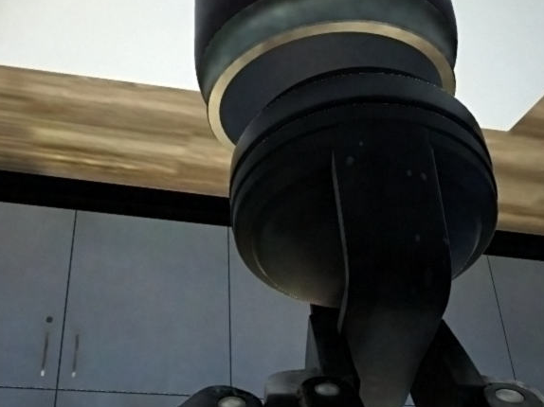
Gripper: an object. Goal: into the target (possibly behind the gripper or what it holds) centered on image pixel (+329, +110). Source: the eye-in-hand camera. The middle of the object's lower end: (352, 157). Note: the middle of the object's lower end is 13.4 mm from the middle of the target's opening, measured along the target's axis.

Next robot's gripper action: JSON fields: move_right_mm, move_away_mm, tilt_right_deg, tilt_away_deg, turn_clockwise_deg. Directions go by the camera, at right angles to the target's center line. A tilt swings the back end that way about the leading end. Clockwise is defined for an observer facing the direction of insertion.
{"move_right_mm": -5.5, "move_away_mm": -8.1, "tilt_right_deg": 0, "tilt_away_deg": 13, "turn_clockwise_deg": 0}
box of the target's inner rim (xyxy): [219, 31, 442, 169]
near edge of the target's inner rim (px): (318, 33)
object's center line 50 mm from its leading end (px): (369, 285)
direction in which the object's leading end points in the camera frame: [0.04, -0.75, 0.66]
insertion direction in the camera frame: [-0.02, -0.88, 0.48]
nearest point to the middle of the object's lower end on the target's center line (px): (332, 145)
